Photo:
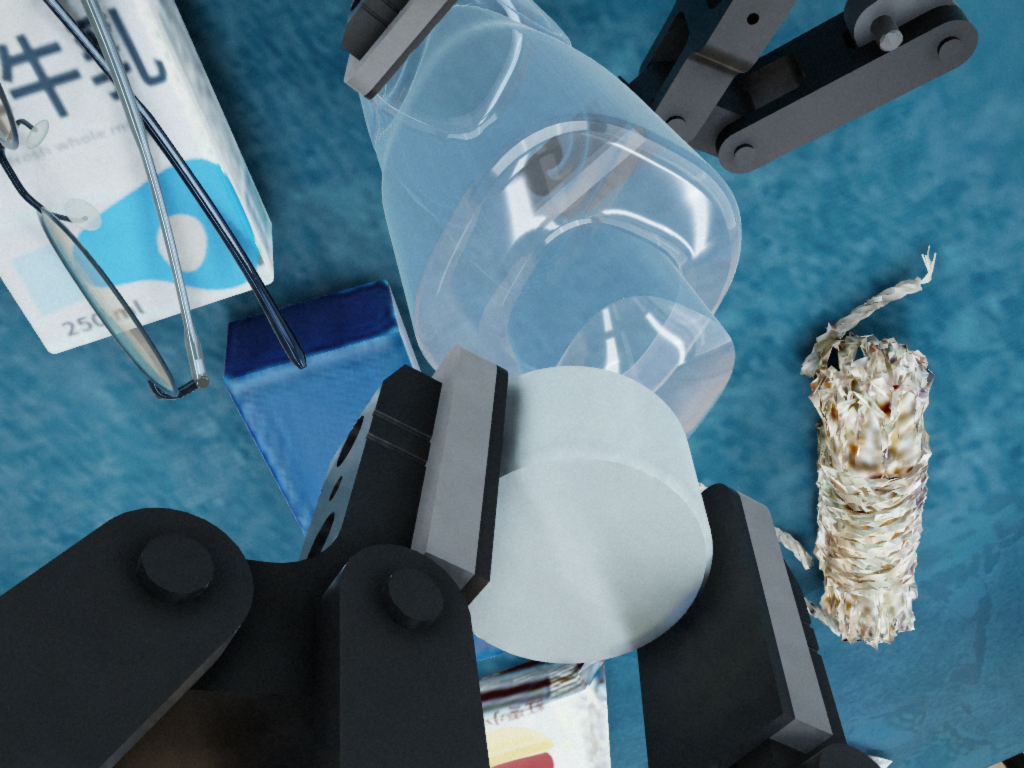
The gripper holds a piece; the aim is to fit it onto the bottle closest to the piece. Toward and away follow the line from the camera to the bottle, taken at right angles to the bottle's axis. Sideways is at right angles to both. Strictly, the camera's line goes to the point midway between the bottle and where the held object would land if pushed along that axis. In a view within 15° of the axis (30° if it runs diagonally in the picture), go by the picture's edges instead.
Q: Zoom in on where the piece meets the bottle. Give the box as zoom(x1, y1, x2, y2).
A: zoom(260, 110, 840, 690)
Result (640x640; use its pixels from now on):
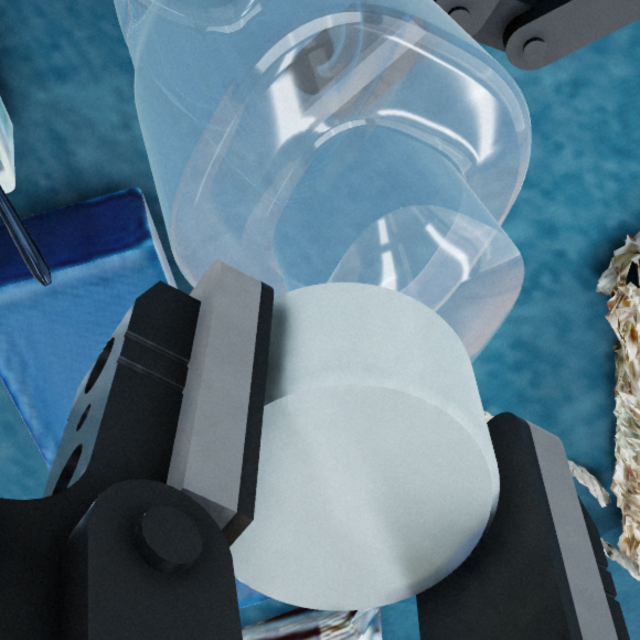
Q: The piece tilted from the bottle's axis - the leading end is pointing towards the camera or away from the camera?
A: Away
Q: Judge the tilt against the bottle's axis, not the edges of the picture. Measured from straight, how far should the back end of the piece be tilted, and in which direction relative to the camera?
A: 7°, away from the camera
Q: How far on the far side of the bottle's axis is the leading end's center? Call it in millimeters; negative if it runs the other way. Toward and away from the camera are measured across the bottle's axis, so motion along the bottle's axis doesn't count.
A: 4.2
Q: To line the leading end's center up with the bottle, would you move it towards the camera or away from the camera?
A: Towards
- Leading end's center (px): [338, 402]
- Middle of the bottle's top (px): [417, 305]
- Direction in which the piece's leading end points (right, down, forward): [0.01, -0.53, 0.85]
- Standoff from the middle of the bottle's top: 4.8 mm
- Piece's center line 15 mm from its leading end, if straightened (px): [373, 486]
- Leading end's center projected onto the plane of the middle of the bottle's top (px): [328, 379]
